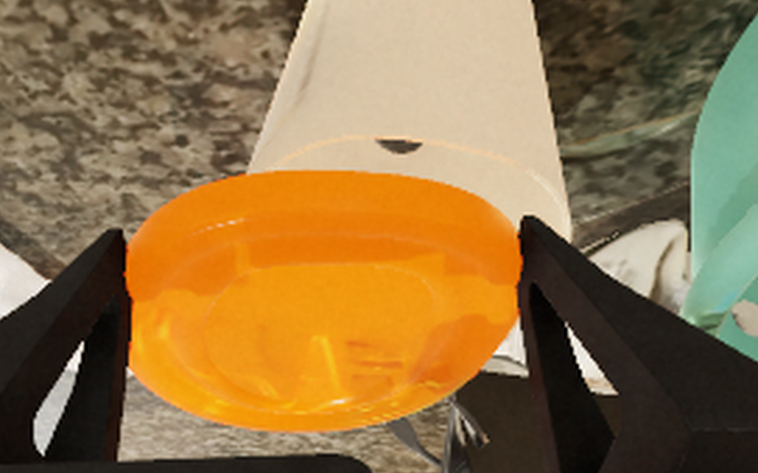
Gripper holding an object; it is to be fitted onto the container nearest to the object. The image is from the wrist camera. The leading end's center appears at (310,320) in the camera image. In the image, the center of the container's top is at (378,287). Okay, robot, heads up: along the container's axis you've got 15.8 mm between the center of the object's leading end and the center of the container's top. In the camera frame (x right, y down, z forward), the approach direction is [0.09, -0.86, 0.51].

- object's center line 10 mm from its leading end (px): (310,354)
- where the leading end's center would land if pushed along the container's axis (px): (316,272)

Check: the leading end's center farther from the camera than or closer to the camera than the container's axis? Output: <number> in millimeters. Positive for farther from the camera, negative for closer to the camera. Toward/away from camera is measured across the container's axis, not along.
-4.7

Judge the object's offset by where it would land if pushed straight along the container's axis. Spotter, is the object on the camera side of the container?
Yes

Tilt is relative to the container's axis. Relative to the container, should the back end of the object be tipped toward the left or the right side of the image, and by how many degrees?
Toward the left side, 7 degrees

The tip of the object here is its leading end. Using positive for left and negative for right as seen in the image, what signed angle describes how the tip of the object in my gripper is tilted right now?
7°

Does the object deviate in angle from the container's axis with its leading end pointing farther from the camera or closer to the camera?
closer

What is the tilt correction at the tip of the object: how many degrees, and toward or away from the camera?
4° away from the camera
